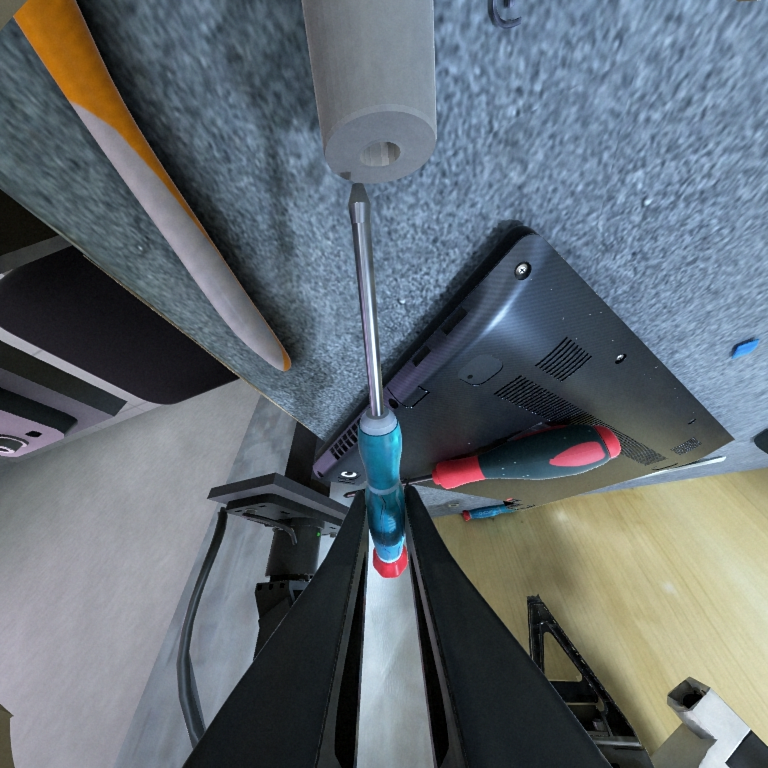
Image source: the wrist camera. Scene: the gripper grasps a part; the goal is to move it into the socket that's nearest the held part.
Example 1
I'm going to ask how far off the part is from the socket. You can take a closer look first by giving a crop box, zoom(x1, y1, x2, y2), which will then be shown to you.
zoom(200, 40, 500, 340)
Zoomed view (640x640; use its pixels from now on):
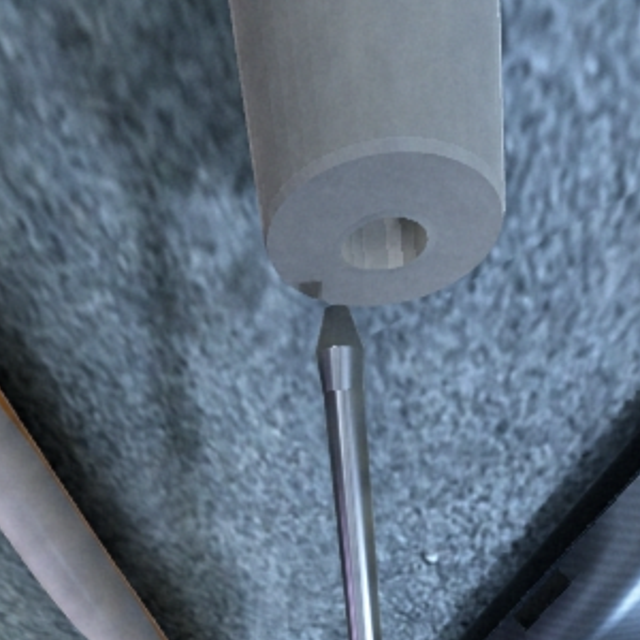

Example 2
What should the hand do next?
Swing the part's rear end 11.2° closer to the camera, pivoting on its leading end. Move the part 0.45 cm right and 0.16 cm closer to the camera. Then guide it straight in.

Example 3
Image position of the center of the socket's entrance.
(384, 245)

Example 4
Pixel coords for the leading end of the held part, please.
(335, 307)

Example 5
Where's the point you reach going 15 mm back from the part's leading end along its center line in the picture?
(355, 501)

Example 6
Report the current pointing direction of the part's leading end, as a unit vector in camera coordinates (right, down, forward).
[-0.07, -0.87, -0.49]

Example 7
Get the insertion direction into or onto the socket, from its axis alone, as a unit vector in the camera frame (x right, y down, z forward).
[-0.10, -0.95, -0.31]

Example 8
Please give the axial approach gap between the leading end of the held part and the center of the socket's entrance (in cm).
0.29

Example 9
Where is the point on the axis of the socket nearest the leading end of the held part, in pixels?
(388, 290)
